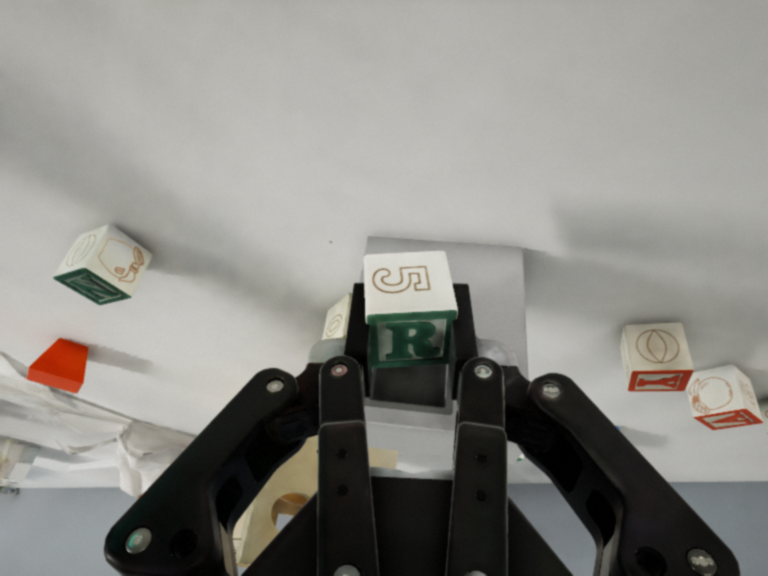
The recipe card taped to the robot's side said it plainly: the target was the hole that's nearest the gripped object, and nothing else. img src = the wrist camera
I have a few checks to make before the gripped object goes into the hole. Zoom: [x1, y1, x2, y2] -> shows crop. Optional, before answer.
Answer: [290, 220, 520, 450]
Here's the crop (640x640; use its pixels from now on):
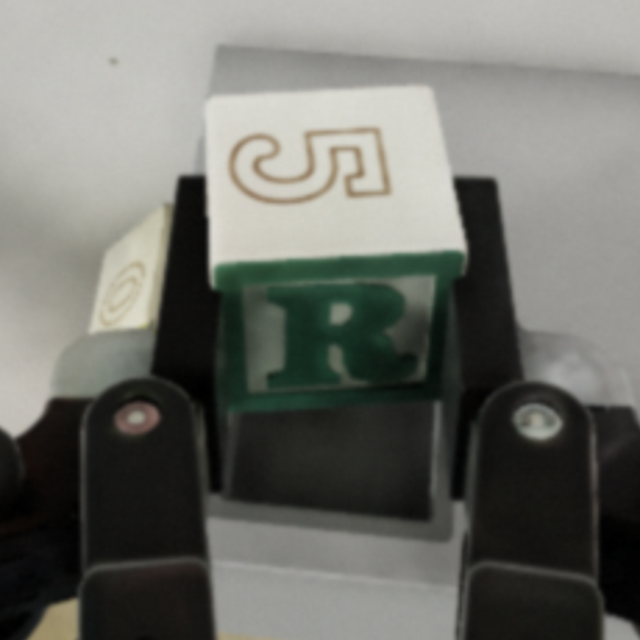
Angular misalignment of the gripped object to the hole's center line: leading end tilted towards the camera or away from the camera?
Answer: Towards
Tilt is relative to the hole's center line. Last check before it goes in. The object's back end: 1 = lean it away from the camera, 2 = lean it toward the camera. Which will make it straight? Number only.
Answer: 2
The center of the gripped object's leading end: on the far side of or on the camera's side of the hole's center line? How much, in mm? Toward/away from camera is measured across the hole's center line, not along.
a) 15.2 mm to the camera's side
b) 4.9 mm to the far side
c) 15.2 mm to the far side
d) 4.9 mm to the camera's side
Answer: b
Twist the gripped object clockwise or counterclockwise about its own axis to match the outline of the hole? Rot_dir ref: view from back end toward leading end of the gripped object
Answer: Clockwise
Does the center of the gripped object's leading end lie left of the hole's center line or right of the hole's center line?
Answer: Left
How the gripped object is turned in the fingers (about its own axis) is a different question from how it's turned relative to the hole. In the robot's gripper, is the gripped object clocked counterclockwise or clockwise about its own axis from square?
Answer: Counterclockwise
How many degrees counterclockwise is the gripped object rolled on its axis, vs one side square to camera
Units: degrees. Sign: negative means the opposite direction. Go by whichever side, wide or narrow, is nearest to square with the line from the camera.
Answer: 5
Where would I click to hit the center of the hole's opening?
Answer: [334, 412]
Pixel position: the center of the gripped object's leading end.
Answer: [325, 321]
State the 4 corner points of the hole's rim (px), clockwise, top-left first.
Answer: [245, 312], [443, 330], [433, 522], [218, 499]
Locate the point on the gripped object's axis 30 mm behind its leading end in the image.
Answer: [327, 168]
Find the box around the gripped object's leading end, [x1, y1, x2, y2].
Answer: [215, 237, 449, 416]
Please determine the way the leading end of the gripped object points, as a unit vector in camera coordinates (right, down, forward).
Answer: [0.03, 0.71, 0.70]
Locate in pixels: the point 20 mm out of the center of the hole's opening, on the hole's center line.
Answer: [336, 352]
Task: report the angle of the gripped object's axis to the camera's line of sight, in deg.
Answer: 39°
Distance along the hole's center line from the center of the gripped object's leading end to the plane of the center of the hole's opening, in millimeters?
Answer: 19.6 mm
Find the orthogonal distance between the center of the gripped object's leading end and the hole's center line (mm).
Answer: 5.2 mm
